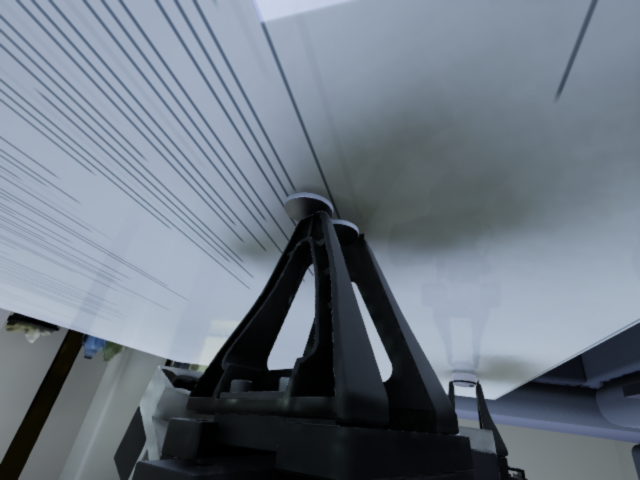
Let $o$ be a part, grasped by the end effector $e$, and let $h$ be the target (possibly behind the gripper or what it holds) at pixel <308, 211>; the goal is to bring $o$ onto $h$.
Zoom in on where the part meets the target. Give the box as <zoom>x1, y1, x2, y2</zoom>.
<zoom>240, 150, 420, 330</zoom>
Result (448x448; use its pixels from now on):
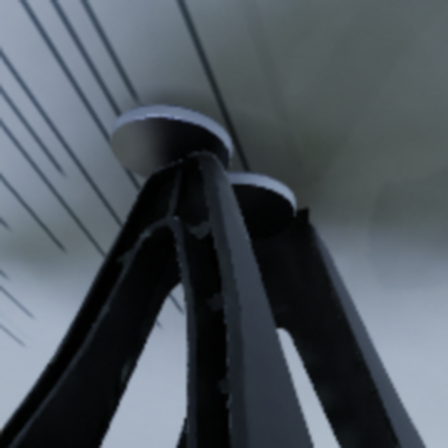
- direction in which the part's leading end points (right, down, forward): [0.03, -0.87, 0.49]
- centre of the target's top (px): (169, 153)
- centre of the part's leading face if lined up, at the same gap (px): (169, 158)
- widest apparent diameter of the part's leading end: 115 px
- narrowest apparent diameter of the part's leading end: 60 px
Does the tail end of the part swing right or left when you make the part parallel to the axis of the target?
left
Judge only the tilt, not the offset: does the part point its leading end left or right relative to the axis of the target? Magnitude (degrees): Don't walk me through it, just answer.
6° left
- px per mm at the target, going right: 6.2
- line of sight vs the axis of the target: 57°
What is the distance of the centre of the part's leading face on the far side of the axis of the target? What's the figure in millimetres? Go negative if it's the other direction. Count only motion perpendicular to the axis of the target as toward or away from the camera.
9.3
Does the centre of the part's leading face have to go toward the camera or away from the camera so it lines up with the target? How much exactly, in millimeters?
9.3 mm toward
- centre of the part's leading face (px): (236, 199)
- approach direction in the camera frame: [0.14, -0.87, 0.48]
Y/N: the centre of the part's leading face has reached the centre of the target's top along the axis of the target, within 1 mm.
yes
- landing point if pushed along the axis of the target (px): (237, 194)
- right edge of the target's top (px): (231, 163)
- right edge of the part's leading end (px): (293, 203)
